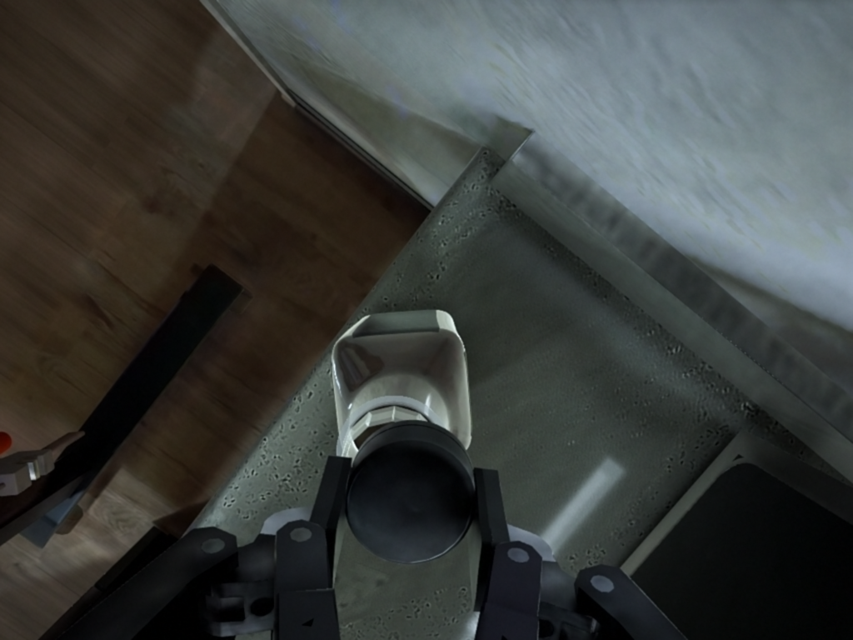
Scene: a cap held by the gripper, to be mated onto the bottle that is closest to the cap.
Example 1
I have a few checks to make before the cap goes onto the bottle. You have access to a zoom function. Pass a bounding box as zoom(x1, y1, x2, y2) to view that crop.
zoom(290, 360, 540, 610)
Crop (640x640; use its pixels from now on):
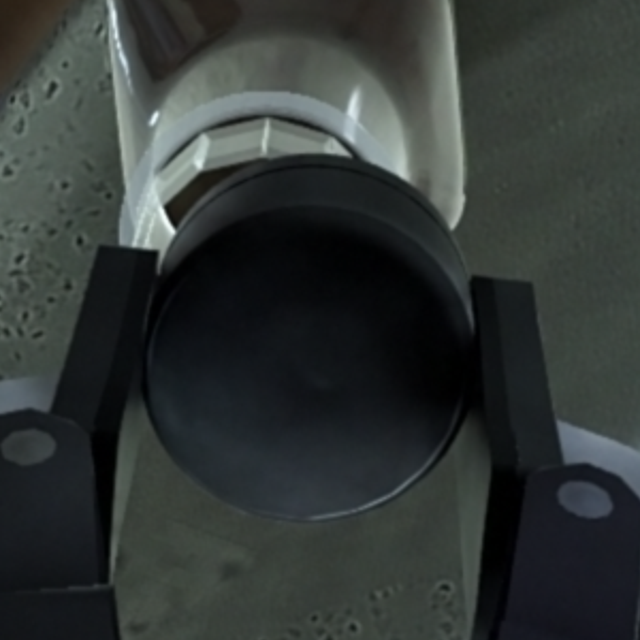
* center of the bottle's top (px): (260, 279)
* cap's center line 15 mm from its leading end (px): (310, 361)
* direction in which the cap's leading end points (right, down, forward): [0.00, -0.19, 0.98]
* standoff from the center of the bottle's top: 3.3 mm
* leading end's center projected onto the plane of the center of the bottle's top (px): (313, 293)
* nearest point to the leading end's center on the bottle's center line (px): (258, 288)
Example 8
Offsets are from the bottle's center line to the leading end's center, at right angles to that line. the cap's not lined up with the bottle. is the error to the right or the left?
to the right
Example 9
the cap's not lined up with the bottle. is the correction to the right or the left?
to the left
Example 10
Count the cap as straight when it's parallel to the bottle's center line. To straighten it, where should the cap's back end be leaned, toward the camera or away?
It should be leaned toward the camera.
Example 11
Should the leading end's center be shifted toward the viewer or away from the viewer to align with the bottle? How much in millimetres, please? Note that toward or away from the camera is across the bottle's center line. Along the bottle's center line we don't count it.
toward, 1.2 mm
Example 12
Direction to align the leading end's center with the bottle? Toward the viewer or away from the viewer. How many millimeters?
toward, 1.2 mm
